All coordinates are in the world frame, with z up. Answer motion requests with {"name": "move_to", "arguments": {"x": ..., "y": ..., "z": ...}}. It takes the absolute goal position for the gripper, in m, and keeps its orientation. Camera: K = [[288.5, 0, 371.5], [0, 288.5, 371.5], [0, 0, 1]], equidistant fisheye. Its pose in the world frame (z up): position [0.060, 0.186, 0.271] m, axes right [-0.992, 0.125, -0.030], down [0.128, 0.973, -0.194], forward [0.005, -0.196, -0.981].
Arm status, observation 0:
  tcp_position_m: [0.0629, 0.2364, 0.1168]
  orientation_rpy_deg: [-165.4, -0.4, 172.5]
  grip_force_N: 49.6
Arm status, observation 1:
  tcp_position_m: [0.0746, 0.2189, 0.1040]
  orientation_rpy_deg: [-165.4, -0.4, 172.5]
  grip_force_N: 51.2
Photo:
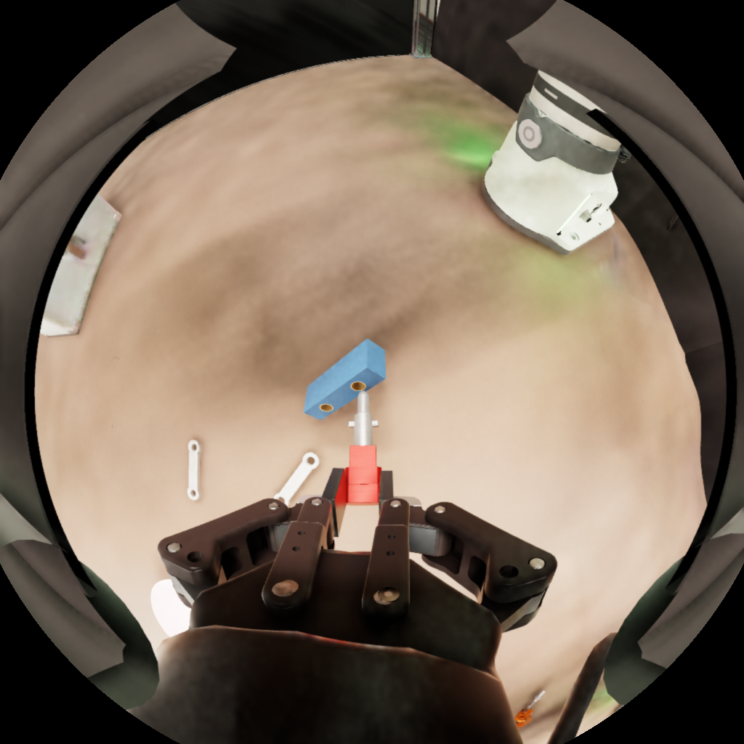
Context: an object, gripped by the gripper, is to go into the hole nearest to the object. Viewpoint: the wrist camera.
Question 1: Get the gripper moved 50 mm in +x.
{"name": "move_to", "arguments": {"x": 0.1246, "y": 0.2189, "z": 0.1040}}
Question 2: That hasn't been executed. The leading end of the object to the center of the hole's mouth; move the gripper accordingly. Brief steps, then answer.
Now at [0.0746, 0.2189, 0.1040]
Move by [0.0032, -0.0053, -0.0019]
x: 0.0746 + 0.0032 = 0.0778
y: 0.2189 - 0.0053 = 0.2136
z: 0.1040 - 0.0019 = 0.1021
=> {"name": "move_to", "arguments": {"x": 0.0778, "y": 0.2136, "z": 0.1021}}
